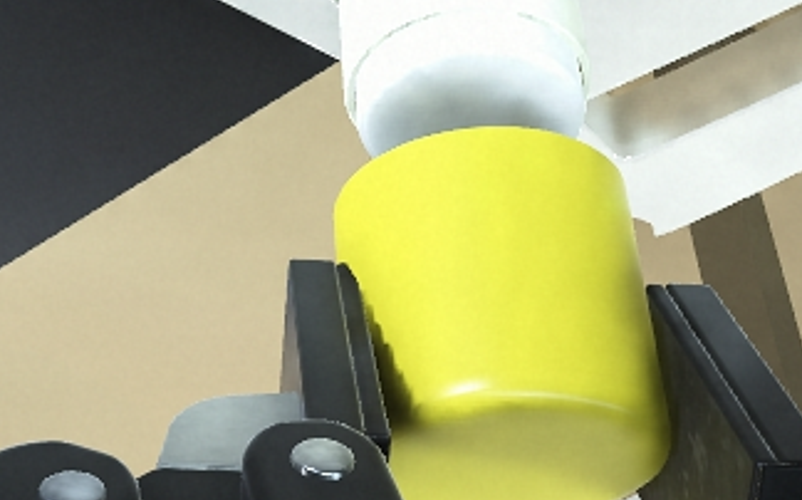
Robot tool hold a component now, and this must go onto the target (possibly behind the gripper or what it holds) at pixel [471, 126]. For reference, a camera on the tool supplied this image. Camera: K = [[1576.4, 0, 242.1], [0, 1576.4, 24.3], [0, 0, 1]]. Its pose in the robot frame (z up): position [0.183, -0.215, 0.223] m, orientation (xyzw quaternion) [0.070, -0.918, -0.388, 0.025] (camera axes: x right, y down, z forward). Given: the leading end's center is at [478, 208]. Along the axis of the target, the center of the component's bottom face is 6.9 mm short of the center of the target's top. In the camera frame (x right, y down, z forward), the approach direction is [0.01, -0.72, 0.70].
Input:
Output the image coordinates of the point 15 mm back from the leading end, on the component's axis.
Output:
[494, 334]

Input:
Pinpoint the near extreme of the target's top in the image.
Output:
[462, 49]

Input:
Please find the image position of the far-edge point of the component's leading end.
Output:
[487, 280]

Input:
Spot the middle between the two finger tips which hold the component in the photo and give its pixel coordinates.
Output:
[486, 350]

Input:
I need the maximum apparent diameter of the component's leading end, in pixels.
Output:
293

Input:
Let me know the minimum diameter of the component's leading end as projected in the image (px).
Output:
155

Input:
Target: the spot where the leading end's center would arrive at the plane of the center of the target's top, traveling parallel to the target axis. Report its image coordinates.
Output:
[472, 158]

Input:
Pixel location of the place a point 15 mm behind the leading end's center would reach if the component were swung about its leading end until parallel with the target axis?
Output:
[493, 327]

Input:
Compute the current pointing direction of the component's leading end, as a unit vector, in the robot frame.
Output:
[0.03, -0.09, -1.00]

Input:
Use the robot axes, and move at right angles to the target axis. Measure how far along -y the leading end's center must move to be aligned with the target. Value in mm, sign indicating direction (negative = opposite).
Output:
5.3

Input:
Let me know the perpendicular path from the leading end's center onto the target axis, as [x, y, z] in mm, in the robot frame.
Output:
[1.5, -5.3, 0.0]

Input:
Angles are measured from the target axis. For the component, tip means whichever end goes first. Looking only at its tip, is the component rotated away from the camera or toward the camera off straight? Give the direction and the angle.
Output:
Toward the camera, 5.3°

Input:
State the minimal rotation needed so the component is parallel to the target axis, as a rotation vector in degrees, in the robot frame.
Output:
[5, 2, 0]

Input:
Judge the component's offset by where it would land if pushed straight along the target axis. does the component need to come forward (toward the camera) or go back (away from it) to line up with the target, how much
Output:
forward, 5.5 mm

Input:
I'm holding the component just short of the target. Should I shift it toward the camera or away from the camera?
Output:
I should shift it toward the camera.
